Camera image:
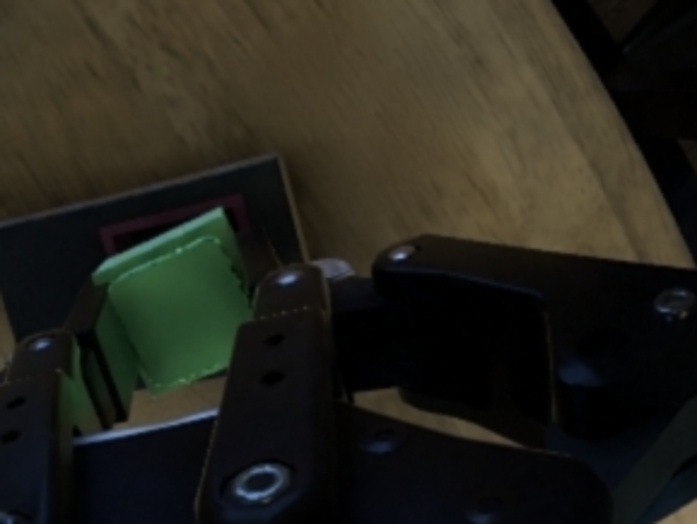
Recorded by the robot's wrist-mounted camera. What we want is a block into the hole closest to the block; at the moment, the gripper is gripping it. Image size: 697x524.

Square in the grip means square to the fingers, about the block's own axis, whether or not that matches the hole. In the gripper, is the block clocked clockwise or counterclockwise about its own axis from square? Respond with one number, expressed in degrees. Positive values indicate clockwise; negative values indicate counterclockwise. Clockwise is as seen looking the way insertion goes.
-9

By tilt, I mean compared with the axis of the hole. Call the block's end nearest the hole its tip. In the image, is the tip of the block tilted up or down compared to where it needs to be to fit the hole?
down

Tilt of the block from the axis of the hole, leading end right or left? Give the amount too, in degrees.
left, 8°

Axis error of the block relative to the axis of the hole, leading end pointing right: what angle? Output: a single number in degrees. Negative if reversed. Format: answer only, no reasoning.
-8

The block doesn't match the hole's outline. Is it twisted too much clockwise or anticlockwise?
anticlockwise

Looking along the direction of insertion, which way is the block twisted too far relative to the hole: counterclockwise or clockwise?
counterclockwise
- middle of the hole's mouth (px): (187, 282)
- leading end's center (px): (190, 291)
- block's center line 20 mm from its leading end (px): (186, 310)
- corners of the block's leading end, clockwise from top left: (104, 260), (221, 206), (275, 319), (159, 370)
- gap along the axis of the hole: 5.8 mm
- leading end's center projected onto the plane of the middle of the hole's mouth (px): (194, 284)
